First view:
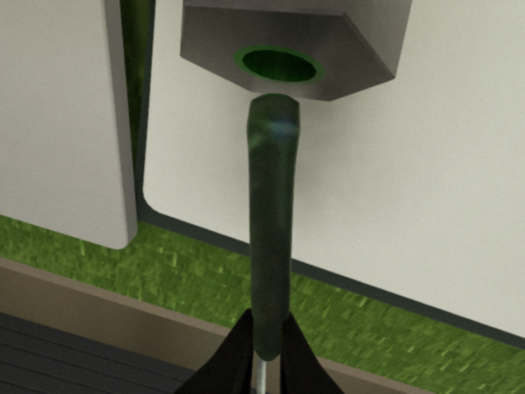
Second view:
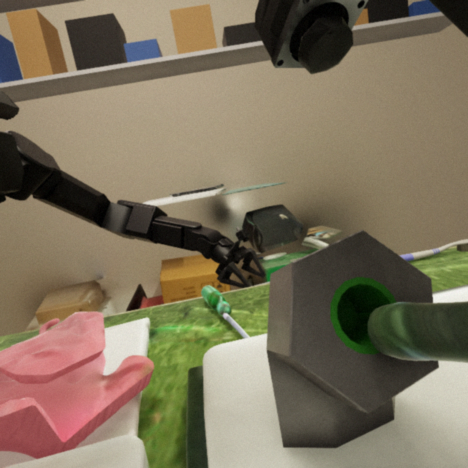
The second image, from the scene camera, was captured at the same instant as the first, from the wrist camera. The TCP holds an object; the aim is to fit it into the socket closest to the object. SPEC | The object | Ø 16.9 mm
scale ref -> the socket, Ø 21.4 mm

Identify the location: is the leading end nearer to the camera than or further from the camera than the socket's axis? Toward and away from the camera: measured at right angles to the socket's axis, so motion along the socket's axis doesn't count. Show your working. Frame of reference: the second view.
The second view: leading end at [382, 330], socket at [365, 314]
The first view: leading end at [274, 96], socket at [279, 67]
Let g be the gap along the axis, d the offset away from the second view's camera, and s the offset downward in the second view
s ≈ 5.3 mm
In the second view it looks 4.4 mm out along the axis: 0.51 g + 0.86 d - 0.03 s = 4.4
In the first view it looks 8.2 mm out along the axis: 0.94 g + 0.07 d + 0.34 s = 8.2
Solving: g = 6.7 mm, d = 1.3 mm
Answer: Further
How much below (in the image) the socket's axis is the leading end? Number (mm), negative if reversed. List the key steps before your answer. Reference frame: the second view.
Leading end at [382, 330], socket at [365, 314]
Gap along the axis ≈ 6.7 mm
Pushed straight in, it lands at [371, 330]
Its miss has a component of 15.6 px toward the bottom of the picture
Scale that way ≈ 2.96 px/mm
Offset = 15.6 / 2.96 = 5.3 mm
Answer: 5.3
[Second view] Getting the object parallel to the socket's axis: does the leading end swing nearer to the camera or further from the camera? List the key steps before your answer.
Leading end at [382, 330]
20 mm back along its center line: [435, 331]
If it were straight, that would be at [425, 331]
The difference has a component of 10.5 px further from the camera
At about 3.26 px/mm, that's 10.5 / 3.26 = 3.2 mm
Its back end leans asin(3.2 / 20) = 9° that way, so its leading end points nearer to the camera
Answer: Further
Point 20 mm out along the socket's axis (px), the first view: [266, 137]
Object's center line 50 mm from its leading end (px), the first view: [270, 251]
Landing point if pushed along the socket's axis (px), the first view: [278, 74]
